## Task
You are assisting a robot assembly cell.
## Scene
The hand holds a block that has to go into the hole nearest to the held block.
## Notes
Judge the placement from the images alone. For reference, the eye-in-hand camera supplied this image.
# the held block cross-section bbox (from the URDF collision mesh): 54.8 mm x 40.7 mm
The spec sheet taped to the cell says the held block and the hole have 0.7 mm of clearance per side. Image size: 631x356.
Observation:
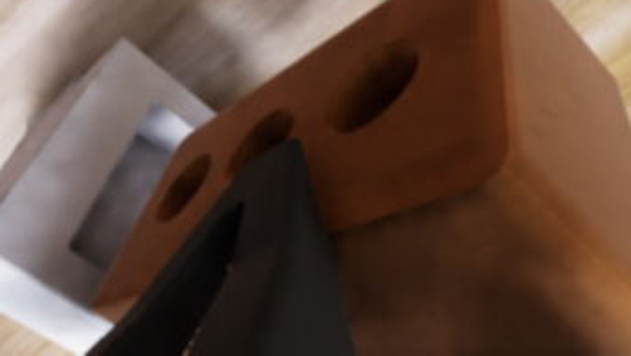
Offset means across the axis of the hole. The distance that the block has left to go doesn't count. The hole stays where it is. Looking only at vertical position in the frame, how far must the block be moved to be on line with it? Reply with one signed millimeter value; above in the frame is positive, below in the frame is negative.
+16.4 mm

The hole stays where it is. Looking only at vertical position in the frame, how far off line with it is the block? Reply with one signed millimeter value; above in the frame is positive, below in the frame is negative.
-16.4 mm

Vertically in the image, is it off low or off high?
Low

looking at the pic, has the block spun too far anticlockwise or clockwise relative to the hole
clockwise

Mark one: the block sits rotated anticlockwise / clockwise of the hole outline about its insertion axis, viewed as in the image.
clockwise

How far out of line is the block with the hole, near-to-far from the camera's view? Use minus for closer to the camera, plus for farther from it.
-7.5 mm
